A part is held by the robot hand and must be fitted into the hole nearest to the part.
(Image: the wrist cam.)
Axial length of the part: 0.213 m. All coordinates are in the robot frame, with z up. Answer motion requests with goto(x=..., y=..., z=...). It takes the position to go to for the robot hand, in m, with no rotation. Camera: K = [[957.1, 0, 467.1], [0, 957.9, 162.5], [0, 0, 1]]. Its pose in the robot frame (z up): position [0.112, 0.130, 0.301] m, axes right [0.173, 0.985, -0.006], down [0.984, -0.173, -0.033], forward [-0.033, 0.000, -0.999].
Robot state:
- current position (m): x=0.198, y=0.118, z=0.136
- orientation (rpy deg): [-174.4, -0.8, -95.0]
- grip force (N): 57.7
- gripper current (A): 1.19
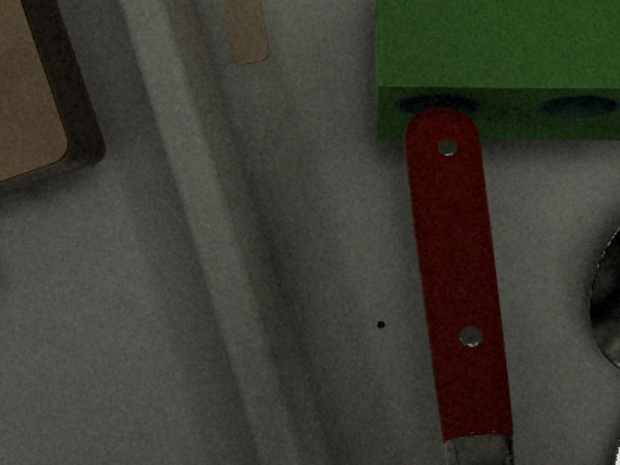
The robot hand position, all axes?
x=0.198, y=0.118, z=0.136
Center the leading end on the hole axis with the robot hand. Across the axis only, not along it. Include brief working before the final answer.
Now at x=0.198, y=0.118, z=0.136
Move by x=0.001, y=0.000, z=-0.004
x: 0.198 + 0.001 = 0.199
y: 0.118 + 0.000 = 0.118
z: 0.136 - 0.004 = 0.132
Answer: goto(x=0.199, y=0.118, z=0.132)
